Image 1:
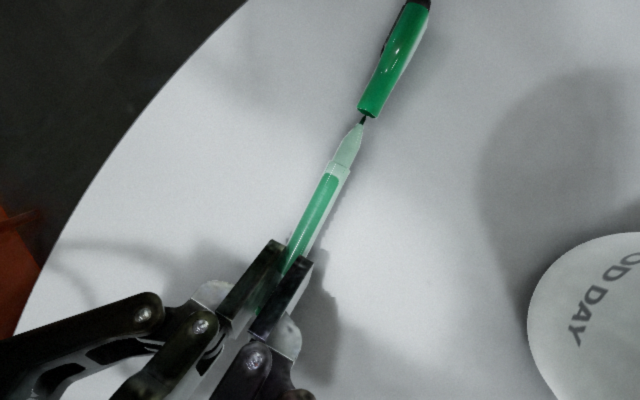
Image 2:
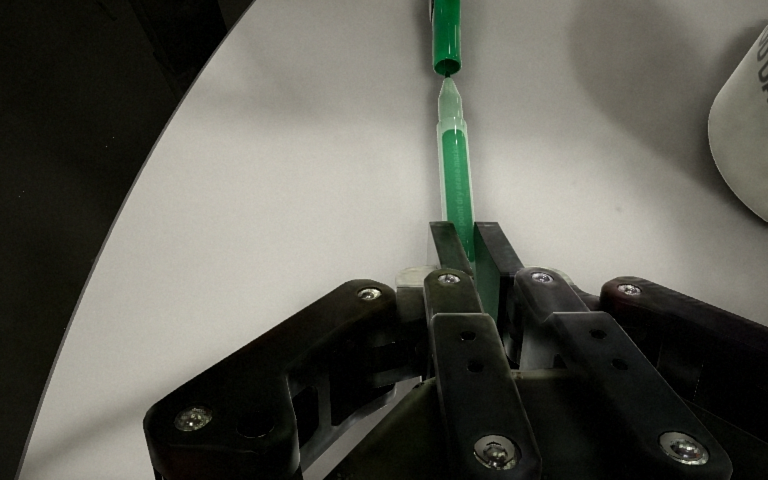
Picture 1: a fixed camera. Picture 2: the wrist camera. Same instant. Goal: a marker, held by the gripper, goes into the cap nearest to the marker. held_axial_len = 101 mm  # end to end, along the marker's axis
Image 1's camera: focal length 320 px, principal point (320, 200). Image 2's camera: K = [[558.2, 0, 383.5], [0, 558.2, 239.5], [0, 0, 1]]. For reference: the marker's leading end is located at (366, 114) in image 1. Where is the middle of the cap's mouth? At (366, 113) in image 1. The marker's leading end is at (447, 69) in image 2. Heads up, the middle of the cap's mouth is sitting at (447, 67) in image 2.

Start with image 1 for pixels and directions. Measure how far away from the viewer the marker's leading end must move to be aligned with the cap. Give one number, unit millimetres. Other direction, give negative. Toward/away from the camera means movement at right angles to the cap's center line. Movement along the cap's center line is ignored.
-0.8
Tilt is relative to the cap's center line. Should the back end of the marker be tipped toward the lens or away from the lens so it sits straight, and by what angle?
Away from the lens, 3.4°
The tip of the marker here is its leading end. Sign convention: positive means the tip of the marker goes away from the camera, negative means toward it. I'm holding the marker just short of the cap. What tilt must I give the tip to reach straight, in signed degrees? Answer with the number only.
-3.4
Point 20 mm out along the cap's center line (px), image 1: (344, 154)
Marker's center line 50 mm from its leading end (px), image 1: (314, 216)
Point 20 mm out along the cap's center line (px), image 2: (449, 113)
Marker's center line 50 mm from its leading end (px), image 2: (456, 188)
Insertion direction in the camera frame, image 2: [0.00, -0.93, 0.36]
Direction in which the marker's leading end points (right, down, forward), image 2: [-0.01, -0.91, 0.41]
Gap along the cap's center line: 0.3 mm
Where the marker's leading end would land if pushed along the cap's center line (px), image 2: (447, 68)
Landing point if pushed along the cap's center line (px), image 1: (366, 113)
